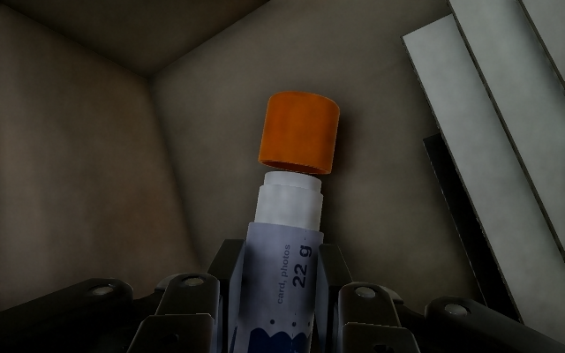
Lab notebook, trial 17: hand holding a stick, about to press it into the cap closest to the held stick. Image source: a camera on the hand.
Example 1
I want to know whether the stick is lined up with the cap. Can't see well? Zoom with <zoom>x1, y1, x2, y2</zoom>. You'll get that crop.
<zoom>160, 73, 440, 353</zoom>
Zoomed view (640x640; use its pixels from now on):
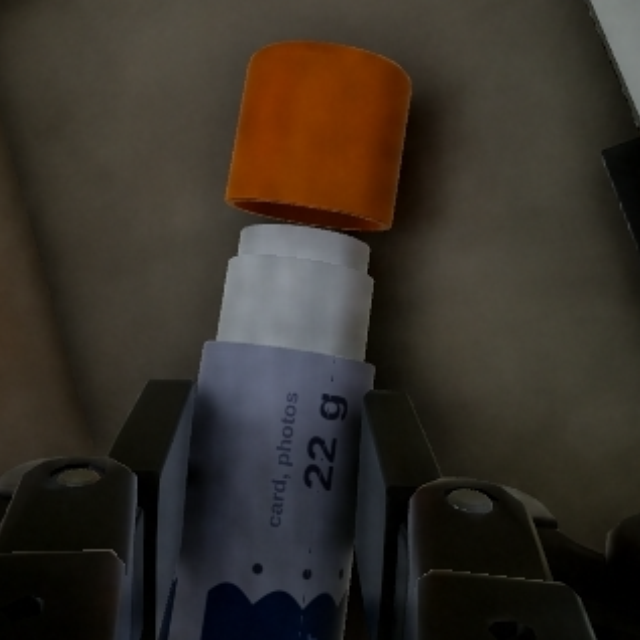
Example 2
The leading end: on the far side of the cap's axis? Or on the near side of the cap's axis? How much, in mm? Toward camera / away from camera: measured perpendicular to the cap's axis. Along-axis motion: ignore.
Hard to tell from this view: somewhere between 10.0 mm to the near side and 3.0 mm to the far side. I'd look again from closer, or from another side.
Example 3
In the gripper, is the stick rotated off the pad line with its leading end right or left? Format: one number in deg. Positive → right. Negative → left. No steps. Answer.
5
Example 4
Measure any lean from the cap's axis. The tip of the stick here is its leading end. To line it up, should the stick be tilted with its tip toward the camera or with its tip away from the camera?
Tilt it 7° with its tip toward the camera.
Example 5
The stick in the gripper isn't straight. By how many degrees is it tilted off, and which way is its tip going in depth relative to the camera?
7°, tip away from the camera
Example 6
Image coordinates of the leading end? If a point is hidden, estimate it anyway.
(305,241)
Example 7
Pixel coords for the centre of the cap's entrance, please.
(307,215)
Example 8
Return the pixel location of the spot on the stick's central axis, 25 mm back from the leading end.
(283,399)
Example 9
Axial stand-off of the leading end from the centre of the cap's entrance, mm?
4.1 mm
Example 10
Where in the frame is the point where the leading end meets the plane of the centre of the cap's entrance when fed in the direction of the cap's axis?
(309,216)
